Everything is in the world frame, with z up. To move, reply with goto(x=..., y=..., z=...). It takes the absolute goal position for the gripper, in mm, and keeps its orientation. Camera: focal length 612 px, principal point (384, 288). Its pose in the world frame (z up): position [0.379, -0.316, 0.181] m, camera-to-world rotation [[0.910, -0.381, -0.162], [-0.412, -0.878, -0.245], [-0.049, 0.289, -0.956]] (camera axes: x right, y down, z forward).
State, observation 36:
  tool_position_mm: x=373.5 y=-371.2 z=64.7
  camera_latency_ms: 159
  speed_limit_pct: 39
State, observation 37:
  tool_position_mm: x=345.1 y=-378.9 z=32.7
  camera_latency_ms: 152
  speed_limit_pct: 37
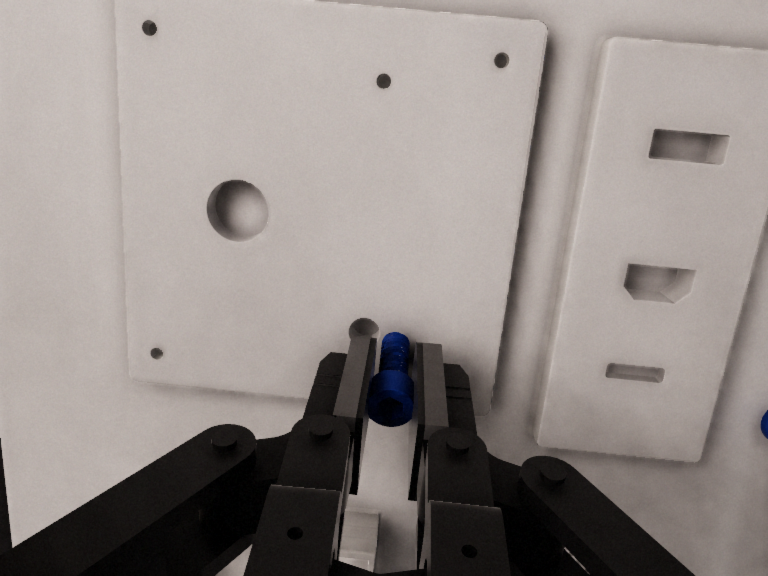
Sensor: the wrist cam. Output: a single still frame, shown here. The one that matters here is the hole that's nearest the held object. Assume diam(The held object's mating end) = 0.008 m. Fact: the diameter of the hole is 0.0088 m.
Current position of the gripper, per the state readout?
x=345.1 y=-378.9 z=32.7
